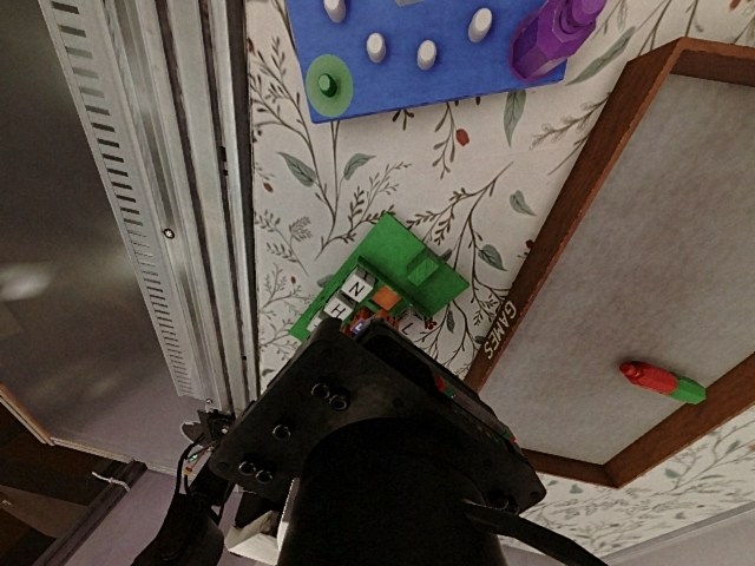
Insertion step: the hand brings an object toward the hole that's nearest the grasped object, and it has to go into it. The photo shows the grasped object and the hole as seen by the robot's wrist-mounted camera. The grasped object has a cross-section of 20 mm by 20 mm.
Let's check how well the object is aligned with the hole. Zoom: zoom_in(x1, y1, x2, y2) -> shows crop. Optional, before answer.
zoom_in(320, 250, 440, 370)
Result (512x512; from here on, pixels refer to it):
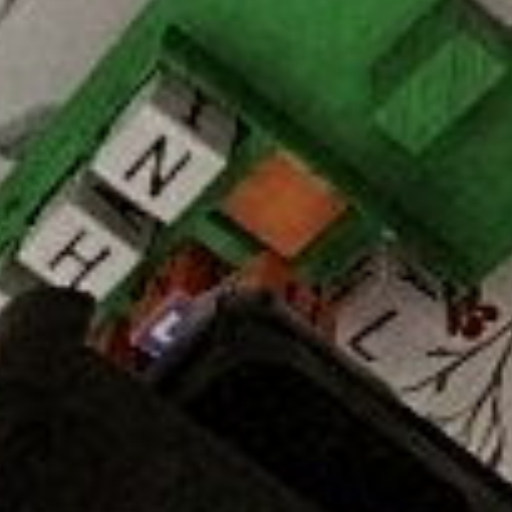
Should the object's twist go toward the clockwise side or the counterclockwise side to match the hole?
counterclockwise
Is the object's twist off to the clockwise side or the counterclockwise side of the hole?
clockwise
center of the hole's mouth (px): (281, 215)
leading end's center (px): (266, 307)
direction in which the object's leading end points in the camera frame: [0.15, -0.49, 0.86]
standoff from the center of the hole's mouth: 31.8 mm
